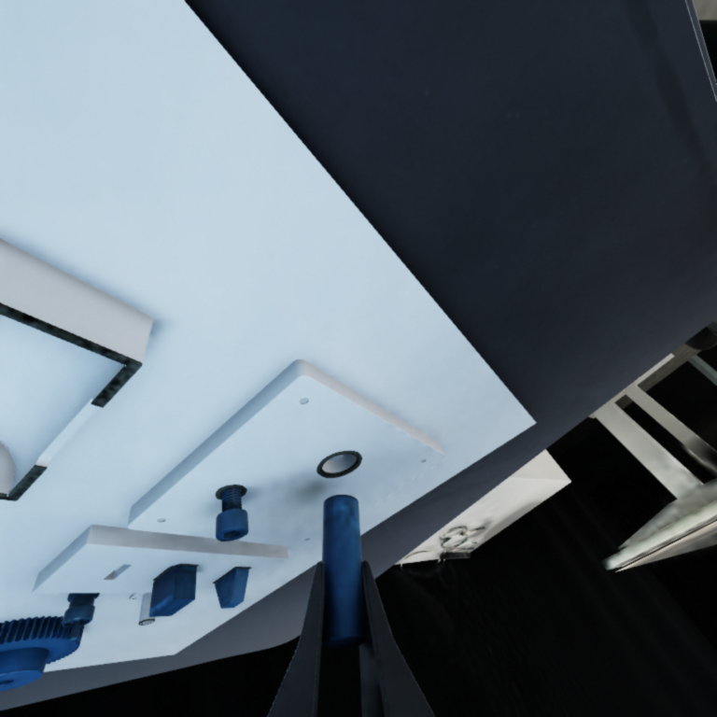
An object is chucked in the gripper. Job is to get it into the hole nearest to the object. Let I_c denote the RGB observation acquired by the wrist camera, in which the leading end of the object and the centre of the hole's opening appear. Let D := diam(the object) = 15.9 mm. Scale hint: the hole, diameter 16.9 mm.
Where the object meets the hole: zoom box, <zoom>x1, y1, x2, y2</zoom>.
<zoom>220, 430, 490, 700</zoom>
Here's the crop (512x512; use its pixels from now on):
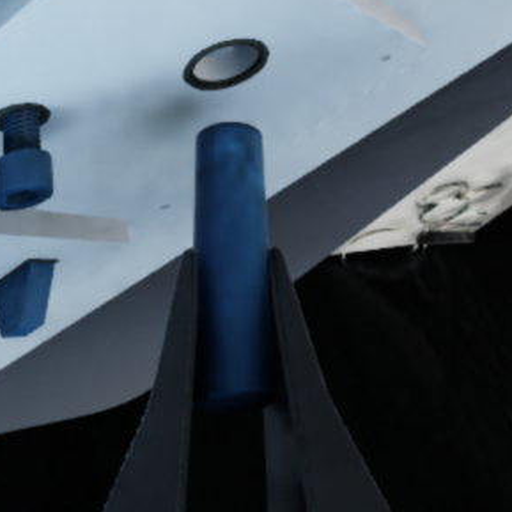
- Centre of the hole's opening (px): (226, 65)
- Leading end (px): (229, 136)
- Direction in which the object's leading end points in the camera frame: [-0.05, -0.66, 0.75]
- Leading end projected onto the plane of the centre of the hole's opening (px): (214, 81)
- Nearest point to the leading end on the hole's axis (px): (242, 120)

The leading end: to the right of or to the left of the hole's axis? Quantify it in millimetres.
Left, 4.0 mm

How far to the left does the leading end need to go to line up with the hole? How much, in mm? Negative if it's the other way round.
-4.0

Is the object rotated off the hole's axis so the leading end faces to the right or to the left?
Right

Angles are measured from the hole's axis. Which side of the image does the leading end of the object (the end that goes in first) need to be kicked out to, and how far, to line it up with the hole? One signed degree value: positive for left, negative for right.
13°

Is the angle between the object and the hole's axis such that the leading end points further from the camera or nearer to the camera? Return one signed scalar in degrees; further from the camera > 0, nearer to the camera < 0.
+3

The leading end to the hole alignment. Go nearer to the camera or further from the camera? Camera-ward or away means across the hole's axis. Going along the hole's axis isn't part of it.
Nearer

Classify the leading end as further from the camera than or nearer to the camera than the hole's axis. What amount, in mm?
Further, 6.0 mm
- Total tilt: 13°
